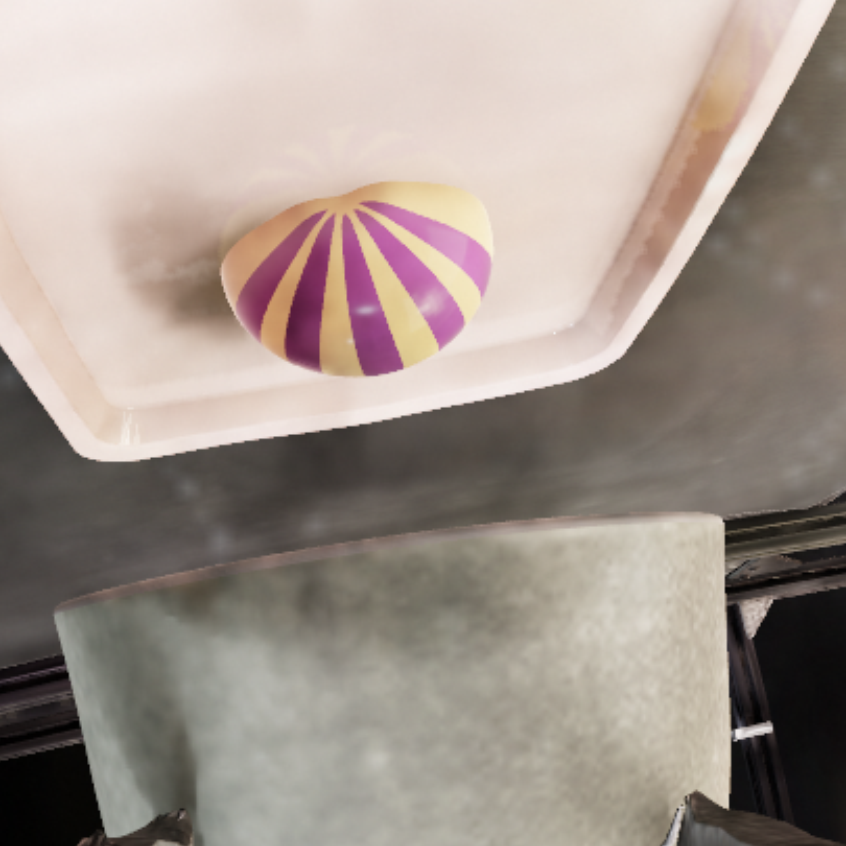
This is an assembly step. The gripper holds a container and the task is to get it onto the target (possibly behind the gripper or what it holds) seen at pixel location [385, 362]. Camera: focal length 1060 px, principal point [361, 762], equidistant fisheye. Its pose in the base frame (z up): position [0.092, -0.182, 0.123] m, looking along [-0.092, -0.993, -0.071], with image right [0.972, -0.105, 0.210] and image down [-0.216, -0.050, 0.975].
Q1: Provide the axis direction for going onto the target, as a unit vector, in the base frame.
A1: [0.00, 0.00, -1.00]
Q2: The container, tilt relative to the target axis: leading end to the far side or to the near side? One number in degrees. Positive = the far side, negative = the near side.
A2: -12
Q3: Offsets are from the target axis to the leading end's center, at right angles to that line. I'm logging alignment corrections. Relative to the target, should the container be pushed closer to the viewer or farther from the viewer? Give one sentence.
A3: It should be pushed farther from the viewer.
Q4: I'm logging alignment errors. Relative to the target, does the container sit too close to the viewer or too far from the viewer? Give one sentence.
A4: It sits too close to the viewer.
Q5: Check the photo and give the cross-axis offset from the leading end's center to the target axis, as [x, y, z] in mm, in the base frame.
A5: [7.8, -3.3, 0.0]
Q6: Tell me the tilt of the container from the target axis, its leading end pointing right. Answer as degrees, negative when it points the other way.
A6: 6
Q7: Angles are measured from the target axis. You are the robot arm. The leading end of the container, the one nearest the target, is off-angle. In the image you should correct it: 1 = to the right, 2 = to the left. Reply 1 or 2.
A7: 2
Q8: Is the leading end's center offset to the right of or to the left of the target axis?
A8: left
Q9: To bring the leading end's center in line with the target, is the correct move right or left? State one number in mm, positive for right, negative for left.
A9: 7.8
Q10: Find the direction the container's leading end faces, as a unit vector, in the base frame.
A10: [0.10, 0.20, -0.97]
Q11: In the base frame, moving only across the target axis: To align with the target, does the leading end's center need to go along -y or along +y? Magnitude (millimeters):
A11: 3.3 mm -y
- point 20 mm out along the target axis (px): [408, 452]
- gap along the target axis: 40.1 mm
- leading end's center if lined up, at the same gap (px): [431, 548]
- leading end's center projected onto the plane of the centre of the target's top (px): [346, 364]
